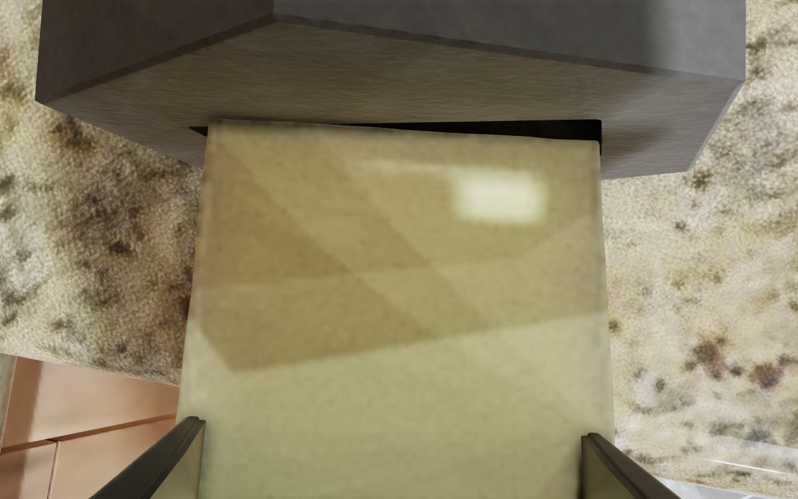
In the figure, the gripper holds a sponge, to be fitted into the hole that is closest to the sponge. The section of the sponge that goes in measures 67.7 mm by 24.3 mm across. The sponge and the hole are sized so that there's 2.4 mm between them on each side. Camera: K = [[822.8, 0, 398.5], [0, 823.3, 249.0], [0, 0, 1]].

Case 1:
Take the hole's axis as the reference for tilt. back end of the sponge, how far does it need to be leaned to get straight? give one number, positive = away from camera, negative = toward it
+13°

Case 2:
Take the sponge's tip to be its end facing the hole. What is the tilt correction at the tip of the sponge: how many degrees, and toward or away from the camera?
13° toward the camera

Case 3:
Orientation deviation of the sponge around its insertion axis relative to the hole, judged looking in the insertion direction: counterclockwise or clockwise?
clockwise

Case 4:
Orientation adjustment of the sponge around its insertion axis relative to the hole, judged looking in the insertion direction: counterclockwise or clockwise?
counterclockwise

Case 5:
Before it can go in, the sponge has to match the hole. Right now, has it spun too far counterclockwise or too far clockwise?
clockwise
